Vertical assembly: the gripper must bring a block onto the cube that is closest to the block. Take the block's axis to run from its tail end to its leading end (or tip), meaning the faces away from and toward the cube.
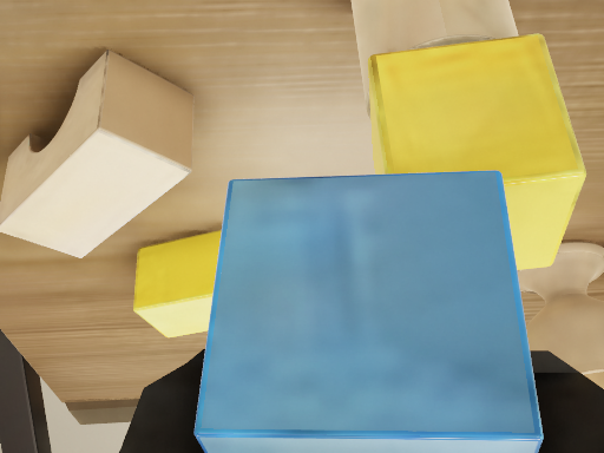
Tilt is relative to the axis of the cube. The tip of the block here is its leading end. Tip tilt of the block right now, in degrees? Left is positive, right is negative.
-5°
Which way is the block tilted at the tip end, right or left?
Right
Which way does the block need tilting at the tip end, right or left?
Left
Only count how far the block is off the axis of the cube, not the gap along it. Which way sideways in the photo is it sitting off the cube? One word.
left
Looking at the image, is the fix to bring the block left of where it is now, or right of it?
The fix is to bring it right.
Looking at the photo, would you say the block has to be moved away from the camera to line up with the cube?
Yes
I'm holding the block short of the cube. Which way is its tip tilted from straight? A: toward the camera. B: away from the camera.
B
